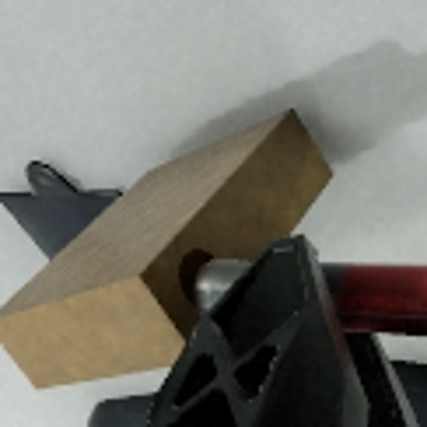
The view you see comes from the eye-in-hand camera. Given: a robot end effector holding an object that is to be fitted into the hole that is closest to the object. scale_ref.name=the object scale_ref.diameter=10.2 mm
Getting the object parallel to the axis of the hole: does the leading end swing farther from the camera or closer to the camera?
Farther
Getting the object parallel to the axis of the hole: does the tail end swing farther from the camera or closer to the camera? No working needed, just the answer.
Closer
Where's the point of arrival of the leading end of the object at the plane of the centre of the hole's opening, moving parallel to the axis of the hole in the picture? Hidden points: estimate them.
(193, 294)
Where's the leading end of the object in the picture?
(209, 290)
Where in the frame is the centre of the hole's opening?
(201, 278)
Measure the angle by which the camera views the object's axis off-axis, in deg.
51°
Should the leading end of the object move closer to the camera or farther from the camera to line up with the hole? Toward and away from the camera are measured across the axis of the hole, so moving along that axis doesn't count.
Farther
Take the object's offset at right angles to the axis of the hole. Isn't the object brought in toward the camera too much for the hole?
Yes
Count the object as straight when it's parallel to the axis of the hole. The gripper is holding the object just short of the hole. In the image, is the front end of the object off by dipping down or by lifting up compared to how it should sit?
up
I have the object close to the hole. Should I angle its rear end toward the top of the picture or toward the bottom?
Top
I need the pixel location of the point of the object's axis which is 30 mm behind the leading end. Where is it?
(363, 297)
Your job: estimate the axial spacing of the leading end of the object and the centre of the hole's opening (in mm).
4 mm
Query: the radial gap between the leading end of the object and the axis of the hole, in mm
4 mm
